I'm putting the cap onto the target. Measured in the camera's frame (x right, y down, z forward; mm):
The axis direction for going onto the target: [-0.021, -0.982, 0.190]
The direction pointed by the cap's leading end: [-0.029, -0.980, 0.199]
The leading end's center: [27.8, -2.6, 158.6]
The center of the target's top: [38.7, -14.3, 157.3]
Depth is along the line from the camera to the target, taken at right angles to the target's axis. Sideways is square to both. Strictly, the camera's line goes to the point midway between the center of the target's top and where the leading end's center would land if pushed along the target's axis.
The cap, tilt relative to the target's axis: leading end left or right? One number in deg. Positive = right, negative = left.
-1

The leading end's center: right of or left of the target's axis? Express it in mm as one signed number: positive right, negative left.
-12

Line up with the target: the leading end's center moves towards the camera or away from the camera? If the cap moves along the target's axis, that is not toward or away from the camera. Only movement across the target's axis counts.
towards
